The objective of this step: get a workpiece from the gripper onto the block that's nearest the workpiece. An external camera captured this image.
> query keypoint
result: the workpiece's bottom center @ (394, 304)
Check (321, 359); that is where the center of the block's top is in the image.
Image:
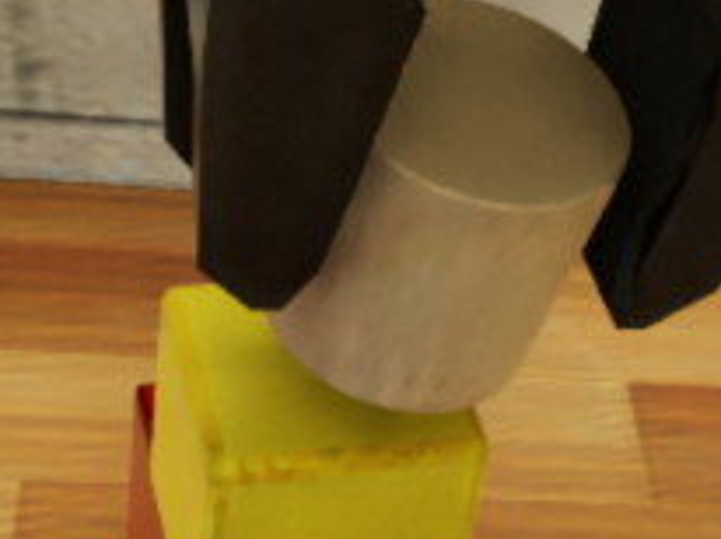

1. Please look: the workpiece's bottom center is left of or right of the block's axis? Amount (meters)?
0.0066 m right
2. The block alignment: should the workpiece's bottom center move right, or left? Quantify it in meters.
0.0066 m left
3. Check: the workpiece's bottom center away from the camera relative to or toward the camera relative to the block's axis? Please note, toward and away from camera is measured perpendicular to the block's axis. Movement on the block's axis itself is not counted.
Away
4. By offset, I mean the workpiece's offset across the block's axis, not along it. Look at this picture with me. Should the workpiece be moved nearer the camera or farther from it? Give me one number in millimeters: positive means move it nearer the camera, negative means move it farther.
+1.7 mm
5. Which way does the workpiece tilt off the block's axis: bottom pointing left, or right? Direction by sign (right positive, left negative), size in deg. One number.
-10
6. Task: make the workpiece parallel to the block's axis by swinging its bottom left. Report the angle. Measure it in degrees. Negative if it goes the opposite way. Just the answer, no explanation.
-10
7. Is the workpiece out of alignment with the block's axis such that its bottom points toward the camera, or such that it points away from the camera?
Away
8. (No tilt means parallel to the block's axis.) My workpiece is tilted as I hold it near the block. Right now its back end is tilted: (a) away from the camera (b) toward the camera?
b
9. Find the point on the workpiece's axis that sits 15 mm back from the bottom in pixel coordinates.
(438, 201)
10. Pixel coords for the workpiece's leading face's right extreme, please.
(528, 341)
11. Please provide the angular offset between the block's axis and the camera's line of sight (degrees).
48
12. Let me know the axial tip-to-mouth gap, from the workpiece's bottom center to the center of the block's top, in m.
0.0073
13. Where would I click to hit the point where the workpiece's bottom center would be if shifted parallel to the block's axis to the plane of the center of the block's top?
(386, 357)
